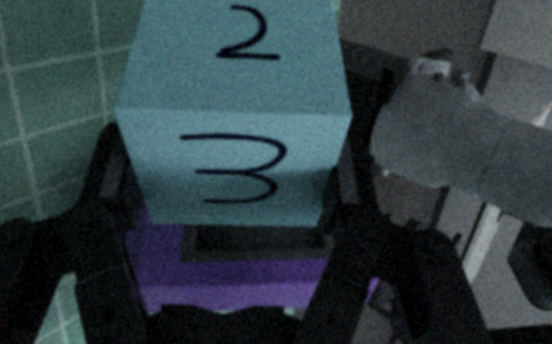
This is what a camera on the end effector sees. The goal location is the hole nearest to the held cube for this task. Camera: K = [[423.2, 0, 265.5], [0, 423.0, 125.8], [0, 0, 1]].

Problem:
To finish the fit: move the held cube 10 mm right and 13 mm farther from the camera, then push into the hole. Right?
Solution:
Not yet. Tilt the held cube's back end 2 degrees farther from the camera, pivoting on its leading end. Roll it 2 degrees counterclockwise, as seen from its back end. Then make that move, and push it straight in.
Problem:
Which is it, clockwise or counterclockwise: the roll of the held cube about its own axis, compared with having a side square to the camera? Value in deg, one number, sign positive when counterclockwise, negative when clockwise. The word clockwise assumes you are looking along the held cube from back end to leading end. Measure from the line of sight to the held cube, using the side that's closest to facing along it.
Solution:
-2
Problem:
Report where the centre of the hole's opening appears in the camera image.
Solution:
(257, 187)
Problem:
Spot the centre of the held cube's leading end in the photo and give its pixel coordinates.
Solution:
(237, 153)
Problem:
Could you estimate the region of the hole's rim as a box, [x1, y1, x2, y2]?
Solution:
[191, 135, 326, 251]
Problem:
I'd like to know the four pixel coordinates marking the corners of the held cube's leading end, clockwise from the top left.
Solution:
(175, 93), (305, 97), (316, 227), (151, 224)
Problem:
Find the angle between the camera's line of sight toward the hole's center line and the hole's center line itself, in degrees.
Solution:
33 degrees
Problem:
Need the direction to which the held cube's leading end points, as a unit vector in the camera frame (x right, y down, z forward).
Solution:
[-0.05, 0.62, 0.78]
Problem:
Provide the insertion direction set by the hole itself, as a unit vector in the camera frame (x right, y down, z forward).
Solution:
[-0.03, 0.65, 0.76]
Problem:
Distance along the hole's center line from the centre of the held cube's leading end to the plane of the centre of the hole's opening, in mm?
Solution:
49 mm
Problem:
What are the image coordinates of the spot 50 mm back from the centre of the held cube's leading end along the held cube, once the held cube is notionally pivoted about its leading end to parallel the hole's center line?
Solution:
(235, 68)
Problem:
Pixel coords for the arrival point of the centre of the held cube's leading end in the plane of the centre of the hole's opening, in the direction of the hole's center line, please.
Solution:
(239, 208)
